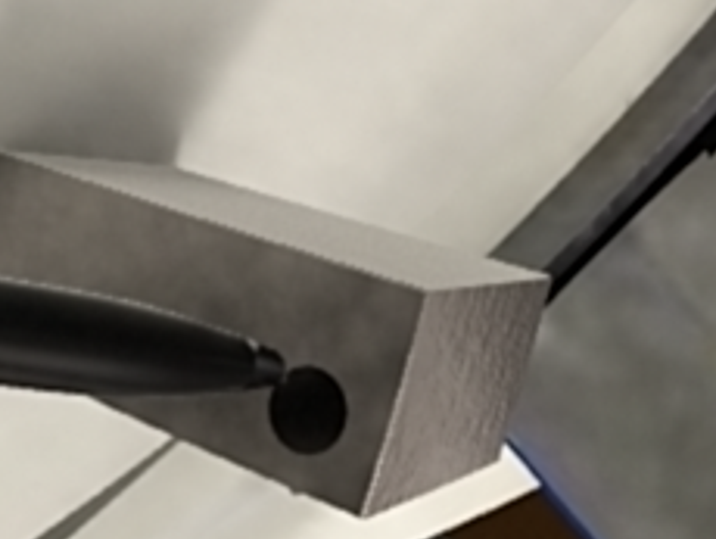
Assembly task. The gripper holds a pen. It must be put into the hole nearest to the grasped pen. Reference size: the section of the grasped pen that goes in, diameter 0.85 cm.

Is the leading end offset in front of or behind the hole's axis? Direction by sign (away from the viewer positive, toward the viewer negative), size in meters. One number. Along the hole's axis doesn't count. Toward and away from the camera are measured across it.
-0.0034
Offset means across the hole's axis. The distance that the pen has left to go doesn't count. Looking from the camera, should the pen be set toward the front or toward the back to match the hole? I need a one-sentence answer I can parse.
It should be set toward the back.
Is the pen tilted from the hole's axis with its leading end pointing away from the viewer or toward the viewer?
toward
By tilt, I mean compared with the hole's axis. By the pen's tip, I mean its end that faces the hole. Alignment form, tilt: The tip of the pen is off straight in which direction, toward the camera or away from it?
The tip is off straight by 6° toward the camera.
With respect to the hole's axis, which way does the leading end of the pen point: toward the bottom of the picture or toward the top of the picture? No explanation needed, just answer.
down
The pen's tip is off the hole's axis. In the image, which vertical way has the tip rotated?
Down
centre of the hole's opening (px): [307, 410]
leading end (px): [272, 368]
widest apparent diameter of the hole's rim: 90 px
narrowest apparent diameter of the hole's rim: 79 px
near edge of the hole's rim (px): [346, 403]
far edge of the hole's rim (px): [268, 417]
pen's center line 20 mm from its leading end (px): [129, 350]
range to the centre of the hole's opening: 13.8 cm
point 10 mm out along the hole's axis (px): [258, 421]
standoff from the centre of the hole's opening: 0.0114 m
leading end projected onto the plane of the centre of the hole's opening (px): [327, 359]
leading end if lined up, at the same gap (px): [251, 423]
